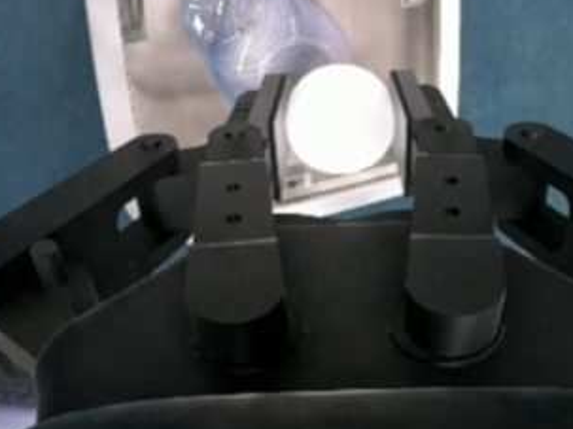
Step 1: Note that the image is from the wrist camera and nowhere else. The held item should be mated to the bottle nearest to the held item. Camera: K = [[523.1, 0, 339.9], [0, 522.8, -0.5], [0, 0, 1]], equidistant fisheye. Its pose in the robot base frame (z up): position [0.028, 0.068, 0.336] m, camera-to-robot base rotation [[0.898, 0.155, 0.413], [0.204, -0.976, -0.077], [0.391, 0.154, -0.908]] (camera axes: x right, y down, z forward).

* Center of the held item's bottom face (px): (340, 113)
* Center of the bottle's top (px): (300, 77)
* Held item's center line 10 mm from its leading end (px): (340, 127)
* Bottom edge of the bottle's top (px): (301, 117)
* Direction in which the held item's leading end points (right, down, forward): [-0.01, -0.21, 0.98]
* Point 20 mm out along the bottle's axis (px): (320, 95)
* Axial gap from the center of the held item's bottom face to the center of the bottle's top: 35.3 mm
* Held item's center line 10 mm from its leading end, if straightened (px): (353, 125)
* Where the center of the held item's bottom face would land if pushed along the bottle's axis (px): (301, 79)
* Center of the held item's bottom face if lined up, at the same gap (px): (338, 111)
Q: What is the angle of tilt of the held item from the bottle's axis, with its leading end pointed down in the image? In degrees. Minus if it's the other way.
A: -2
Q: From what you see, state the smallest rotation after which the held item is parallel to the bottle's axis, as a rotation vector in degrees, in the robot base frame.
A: [-7, 21, 0]
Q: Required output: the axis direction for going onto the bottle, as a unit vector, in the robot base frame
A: [0.00, 0.00, -1.00]
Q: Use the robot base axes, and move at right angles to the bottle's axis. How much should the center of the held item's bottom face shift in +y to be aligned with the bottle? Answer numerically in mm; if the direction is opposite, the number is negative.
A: 0.4
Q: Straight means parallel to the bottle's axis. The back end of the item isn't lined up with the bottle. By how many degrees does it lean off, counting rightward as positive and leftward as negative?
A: -22°
